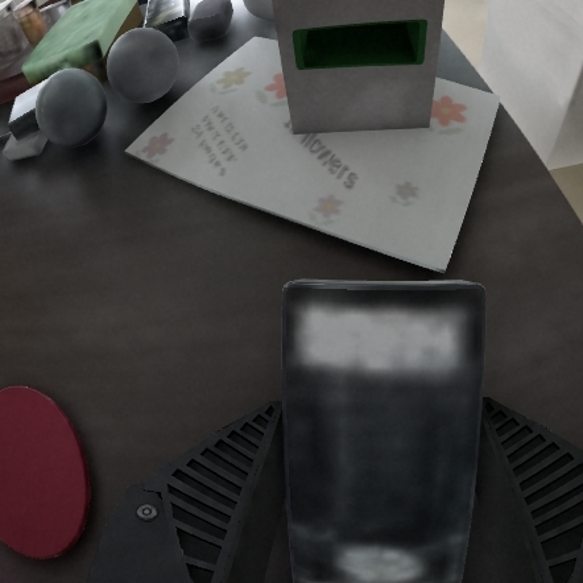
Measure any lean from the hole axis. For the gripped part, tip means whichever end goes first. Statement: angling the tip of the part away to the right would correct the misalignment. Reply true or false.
false
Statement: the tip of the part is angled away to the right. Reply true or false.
true
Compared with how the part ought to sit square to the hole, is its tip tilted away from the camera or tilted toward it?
Toward it
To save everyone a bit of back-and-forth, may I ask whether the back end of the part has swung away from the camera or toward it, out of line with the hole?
Away
